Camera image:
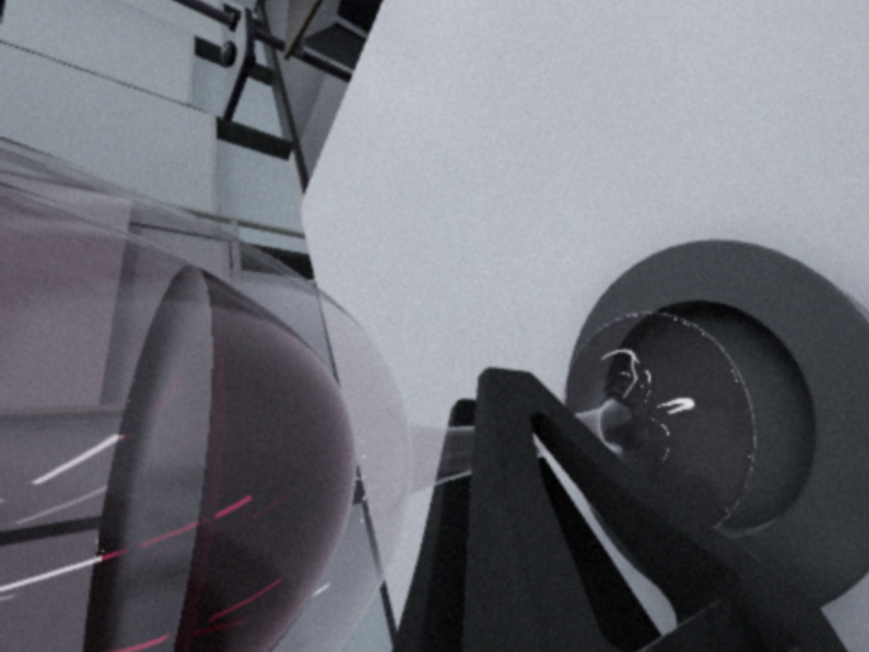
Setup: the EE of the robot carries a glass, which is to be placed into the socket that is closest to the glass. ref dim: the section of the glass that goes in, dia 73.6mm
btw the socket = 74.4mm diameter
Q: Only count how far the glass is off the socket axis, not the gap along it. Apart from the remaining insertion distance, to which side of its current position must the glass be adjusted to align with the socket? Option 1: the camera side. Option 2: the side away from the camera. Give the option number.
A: 1
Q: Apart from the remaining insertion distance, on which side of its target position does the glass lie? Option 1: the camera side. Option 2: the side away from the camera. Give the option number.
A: 2
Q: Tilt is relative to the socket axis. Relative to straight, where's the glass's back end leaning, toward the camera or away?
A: It's leaning toward the camera.
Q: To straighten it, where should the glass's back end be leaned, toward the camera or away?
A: It should be leaned away from the camera.
